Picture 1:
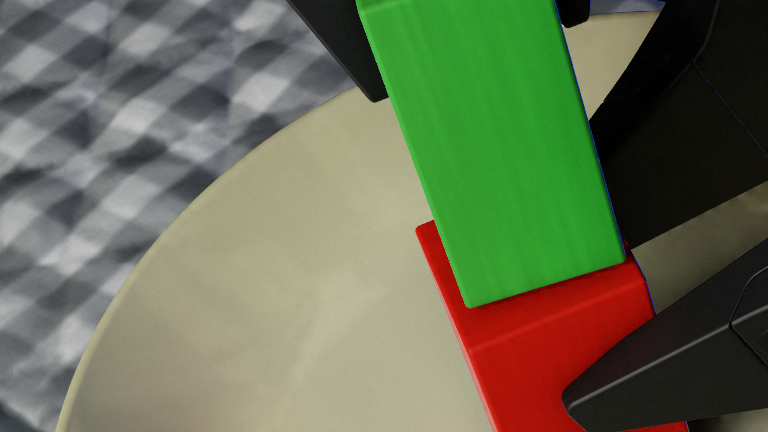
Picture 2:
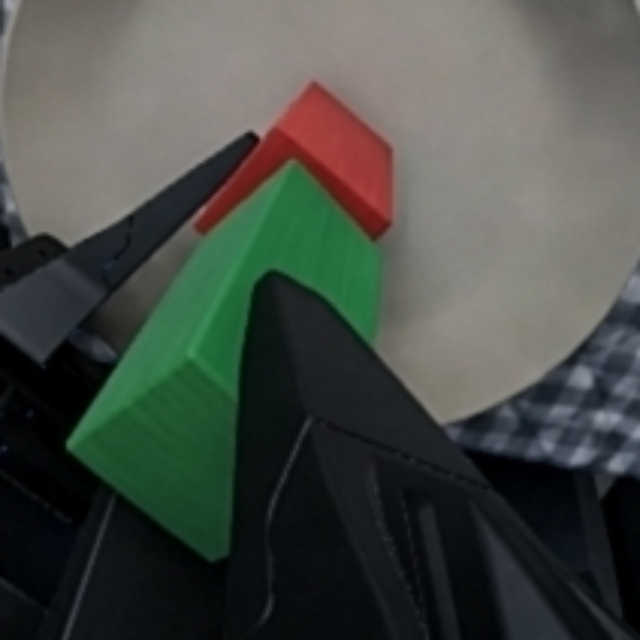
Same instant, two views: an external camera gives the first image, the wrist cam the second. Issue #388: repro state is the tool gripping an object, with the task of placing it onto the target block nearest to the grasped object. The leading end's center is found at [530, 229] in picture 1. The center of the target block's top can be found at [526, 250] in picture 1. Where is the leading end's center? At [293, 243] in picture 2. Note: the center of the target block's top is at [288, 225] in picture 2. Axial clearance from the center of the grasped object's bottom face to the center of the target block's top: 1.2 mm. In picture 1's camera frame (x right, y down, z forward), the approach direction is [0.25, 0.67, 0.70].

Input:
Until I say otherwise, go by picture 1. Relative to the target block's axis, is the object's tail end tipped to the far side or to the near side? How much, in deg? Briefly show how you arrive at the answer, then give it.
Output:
If it were straight, the object would be seen about 44° from end-on
It's seen about 44° from end-on
Its tail end leans 44 - 44 = 0°
So: 0°
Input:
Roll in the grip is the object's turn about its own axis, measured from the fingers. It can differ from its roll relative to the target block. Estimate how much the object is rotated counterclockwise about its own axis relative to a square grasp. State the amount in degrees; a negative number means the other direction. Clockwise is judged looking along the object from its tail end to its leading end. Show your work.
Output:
Across its leading end, its midline runs from [452, 252] to [609, 205]
Square in the fingers, that would run from [454, 258] to [606, 199]
So it's rolled about 6° clockwise
So: -6
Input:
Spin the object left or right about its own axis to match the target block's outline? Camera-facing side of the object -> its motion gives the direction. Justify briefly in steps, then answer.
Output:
Across its leading end, its midline runs from [452, 252] to [609, 205]
Matched to the target block, that would run from [454, 259] to [606, 198]
So it's rolled about 7° left
So: right
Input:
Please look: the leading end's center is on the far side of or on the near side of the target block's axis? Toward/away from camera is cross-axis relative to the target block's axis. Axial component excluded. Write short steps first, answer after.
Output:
Picture 1: leading end at [530, 229], target block at [526, 250]
Picture 2: leading end at [293, 243], target block at [288, 225]
Let g be the gap along the axis, d the offset away from picture 1's camera, and s the offset to the right in picture 1
s ≈ 1.8 mm
In picture 1 it looks 3.3 mm out along the axis: 0.69 g + 0.72 d = 3.3
In picture 2 it looks 2.4 mm across the axis (right is positive): 0.91 d - 0.41 s = 2.4
Solving: g = 1.2 mm, d = 3.4 mm
So: far side
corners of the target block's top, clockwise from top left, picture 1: [411, 224], [582, 155], [648, 278], [466, 351]
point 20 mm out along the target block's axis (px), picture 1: [500, 170]
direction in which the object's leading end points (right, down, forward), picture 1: [0.26, 0.67, 0.70]
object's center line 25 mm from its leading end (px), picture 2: [270, 302]
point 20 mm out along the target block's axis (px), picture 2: [270, 268]
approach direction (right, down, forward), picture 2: [0.24, -0.52, 0.82]
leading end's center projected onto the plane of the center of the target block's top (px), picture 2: [293, 241]
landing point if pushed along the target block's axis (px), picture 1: [531, 233]
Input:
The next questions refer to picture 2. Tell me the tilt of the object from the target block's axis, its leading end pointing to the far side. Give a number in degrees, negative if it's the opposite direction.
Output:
0
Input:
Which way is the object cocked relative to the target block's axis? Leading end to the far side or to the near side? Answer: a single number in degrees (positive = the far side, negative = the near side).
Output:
0
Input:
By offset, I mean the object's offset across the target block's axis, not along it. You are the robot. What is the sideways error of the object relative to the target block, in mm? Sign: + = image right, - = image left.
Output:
+2.4 mm
